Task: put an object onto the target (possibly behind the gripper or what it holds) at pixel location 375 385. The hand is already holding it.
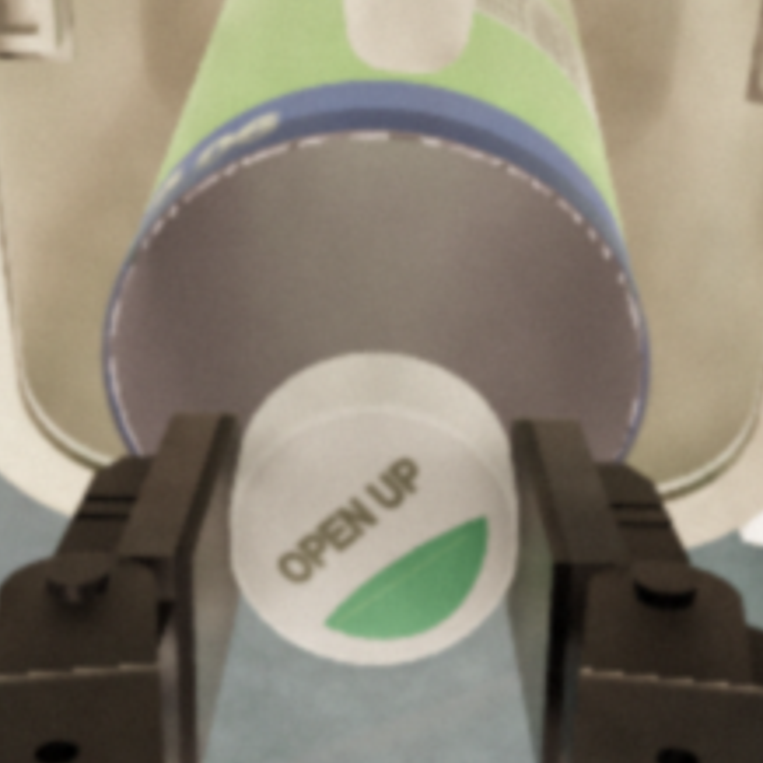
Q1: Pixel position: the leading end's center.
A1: (375, 481)
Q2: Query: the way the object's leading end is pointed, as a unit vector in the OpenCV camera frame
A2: [-0.01, -0.34, 0.94]
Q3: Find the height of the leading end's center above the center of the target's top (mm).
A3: 18.3 mm
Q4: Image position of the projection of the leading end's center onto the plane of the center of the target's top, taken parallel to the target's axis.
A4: (381, 389)
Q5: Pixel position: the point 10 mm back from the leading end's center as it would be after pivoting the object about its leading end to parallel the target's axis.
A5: (371, 539)
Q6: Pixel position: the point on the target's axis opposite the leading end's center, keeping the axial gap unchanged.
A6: (368, 478)
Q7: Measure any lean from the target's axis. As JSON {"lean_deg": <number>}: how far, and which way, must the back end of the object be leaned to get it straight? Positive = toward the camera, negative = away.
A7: {"lean_deg": -12}
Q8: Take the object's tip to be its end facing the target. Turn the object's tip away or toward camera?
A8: toward
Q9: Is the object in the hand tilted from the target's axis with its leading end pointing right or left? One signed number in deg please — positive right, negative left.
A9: -1
